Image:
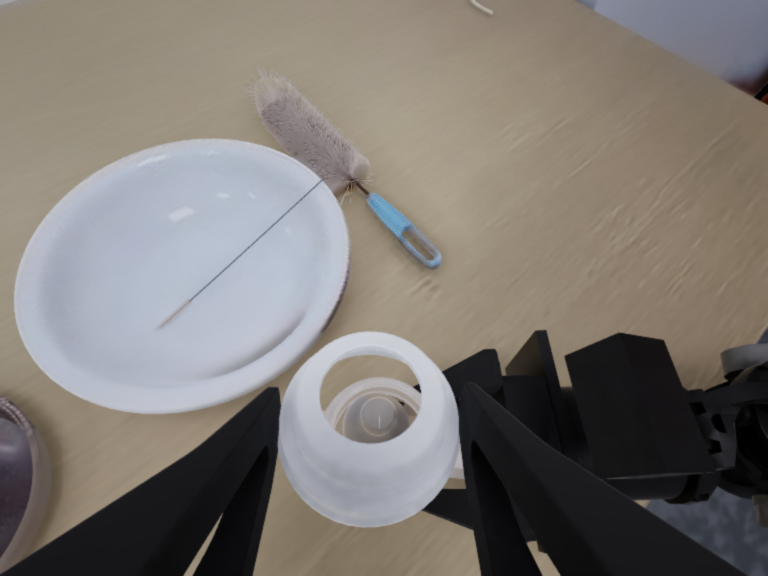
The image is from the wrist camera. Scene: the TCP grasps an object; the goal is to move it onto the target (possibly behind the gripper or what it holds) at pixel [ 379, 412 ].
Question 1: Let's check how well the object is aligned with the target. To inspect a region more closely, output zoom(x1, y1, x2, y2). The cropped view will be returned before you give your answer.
zoom(260, 230, 580, 550)
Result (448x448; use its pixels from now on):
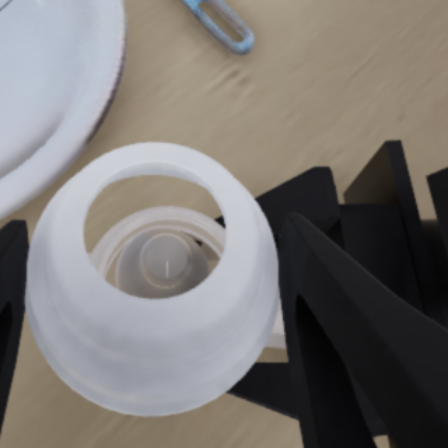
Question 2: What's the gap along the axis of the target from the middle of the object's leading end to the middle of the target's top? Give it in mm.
Unclear when looking along the axis: roughly 7 to 22 mm. A side view would help.
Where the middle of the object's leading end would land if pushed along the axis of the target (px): [152, 281]
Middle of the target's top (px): [167, 255]
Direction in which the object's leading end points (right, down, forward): [-0.05, 0.62, 0.78]
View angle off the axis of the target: 12 degrees
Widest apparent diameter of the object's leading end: 253 px
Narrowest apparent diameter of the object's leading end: 249 px
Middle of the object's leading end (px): [153, 273]
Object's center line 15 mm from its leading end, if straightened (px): [154, 258]
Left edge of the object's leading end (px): [27, 272]
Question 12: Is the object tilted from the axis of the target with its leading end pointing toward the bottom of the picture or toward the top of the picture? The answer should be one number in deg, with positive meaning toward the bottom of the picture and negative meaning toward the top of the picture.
+10
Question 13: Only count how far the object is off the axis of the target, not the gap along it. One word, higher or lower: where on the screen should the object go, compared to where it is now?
higher
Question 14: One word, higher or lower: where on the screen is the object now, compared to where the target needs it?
lower
